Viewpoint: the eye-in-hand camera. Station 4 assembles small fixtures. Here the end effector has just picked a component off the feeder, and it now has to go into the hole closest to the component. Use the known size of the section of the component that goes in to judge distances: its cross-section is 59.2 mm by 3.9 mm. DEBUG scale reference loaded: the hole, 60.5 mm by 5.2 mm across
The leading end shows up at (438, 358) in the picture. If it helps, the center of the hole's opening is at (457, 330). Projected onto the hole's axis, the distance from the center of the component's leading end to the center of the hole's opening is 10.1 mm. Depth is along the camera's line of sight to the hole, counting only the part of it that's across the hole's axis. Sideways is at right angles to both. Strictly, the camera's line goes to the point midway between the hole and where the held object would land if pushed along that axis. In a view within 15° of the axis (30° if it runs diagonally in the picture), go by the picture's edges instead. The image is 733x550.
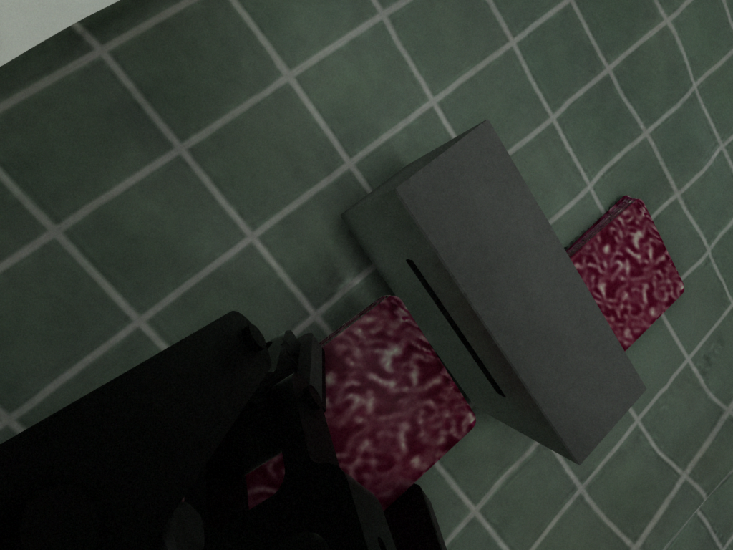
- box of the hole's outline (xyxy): [404, 258, 506, 397]
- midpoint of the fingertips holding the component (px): (345, 438)
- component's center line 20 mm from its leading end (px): (393, 395)
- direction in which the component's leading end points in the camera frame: [0.79, -0.57, 0.24]
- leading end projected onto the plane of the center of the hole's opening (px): (458, 339)
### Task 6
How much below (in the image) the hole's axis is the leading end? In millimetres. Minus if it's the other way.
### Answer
2
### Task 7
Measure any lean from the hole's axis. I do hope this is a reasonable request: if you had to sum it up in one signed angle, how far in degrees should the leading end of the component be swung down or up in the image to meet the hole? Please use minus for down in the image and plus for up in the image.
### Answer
+3°
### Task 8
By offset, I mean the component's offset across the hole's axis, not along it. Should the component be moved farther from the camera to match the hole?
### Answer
No
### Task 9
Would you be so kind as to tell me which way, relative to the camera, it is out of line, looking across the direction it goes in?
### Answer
Away from the camera
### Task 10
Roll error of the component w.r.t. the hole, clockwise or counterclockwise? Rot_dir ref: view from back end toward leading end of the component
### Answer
clockwise
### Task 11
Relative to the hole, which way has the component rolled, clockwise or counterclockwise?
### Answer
clockwise
